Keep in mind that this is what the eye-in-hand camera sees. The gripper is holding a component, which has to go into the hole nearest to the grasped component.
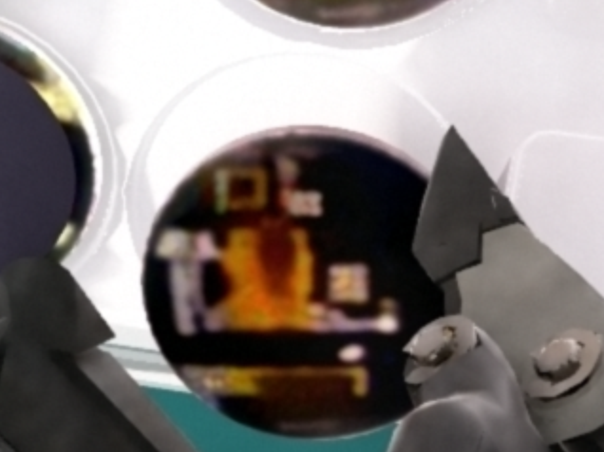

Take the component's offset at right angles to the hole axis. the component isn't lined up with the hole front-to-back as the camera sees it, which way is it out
back, away from the camera

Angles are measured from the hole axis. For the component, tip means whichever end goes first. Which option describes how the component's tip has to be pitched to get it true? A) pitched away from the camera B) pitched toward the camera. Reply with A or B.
B

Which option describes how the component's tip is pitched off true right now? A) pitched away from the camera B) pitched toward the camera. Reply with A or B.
A

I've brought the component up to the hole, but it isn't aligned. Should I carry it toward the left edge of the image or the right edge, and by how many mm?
The left edge, 2.7 mm
